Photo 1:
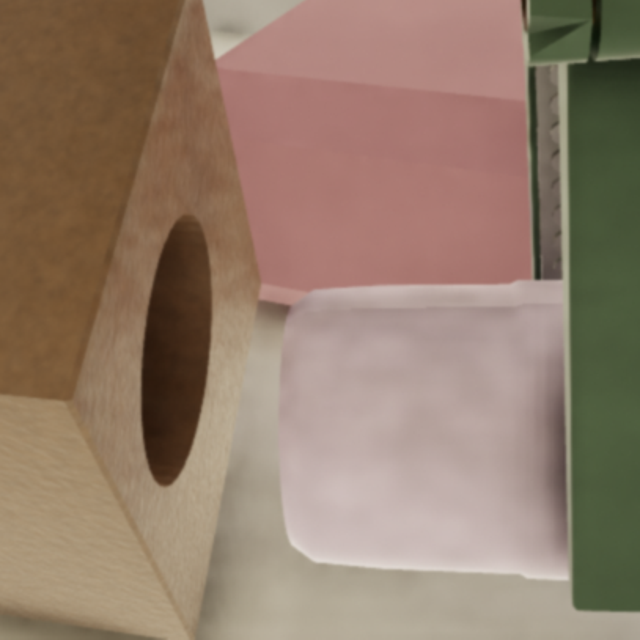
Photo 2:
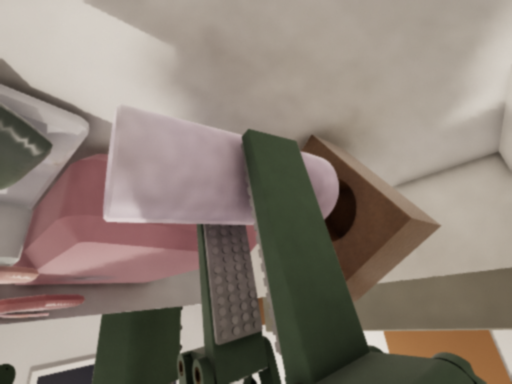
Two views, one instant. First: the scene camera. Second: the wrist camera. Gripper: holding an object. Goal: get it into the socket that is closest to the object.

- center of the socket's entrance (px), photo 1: x=180, y=348
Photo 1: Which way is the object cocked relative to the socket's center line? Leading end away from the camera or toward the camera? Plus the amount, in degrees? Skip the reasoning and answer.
toward, 1 degree
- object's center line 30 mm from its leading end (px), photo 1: x=521, y=425
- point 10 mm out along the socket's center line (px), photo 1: x=248, y=354
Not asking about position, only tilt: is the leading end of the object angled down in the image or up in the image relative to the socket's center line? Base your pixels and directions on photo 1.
down
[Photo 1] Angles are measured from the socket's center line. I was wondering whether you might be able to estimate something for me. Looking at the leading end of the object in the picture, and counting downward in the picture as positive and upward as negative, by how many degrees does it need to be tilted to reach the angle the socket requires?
-5°
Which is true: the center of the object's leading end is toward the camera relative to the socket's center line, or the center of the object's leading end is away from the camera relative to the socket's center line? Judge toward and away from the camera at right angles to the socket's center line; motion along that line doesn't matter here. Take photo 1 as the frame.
toward
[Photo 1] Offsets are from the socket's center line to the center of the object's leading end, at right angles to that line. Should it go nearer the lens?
No
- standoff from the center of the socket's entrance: 17.8 mm
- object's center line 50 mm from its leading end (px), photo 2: x=232, y=179
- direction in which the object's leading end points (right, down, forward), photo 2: [0.83, 0.09, 0.55]
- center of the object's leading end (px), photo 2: x=314, y=190
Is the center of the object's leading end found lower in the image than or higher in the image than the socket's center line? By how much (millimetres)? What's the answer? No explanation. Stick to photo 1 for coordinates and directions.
lower, 8.7 mm
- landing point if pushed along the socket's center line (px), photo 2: x=334, y=196
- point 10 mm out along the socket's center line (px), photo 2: x=315, y=206
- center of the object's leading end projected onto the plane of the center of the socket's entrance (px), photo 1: x=169, y=409
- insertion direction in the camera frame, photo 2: [0.80, 0.17, 0.58]
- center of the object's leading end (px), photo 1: x=294, y=422
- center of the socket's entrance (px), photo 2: x=326, y=209
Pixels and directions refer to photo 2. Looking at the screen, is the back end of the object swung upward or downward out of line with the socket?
downward
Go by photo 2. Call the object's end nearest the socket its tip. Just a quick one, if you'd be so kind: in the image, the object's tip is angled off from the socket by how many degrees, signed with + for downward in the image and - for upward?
-5°
